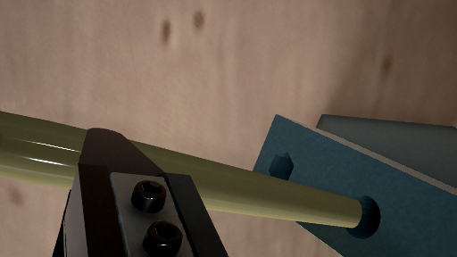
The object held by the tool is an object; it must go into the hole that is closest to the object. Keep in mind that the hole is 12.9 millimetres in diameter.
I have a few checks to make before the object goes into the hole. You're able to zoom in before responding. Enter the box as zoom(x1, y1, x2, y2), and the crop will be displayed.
zoom(230, 77, 410, 257)
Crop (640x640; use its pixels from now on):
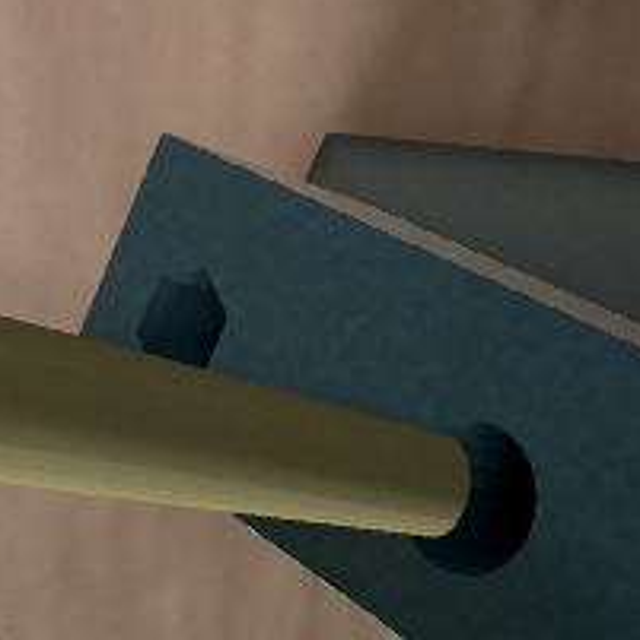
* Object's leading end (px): [437, 485]
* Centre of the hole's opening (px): [466, 496]
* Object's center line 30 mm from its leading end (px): [113, 421]
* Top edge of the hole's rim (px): [477, 419]
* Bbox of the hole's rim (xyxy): [402, 419, 536, 575]
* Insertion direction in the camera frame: [0.76, 0.23, 0.60]
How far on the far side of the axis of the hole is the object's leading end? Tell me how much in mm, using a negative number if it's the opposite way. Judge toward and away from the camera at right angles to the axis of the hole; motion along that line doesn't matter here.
1.9
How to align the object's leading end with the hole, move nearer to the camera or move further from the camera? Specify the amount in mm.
Nearer, 1.9 mm
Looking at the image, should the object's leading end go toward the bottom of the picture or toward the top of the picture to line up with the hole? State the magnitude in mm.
Down, 0.5 mm
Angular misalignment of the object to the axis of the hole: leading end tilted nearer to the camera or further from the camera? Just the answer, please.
Nearer
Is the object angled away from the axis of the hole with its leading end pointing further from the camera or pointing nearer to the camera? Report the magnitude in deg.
Nearer, 19.3°
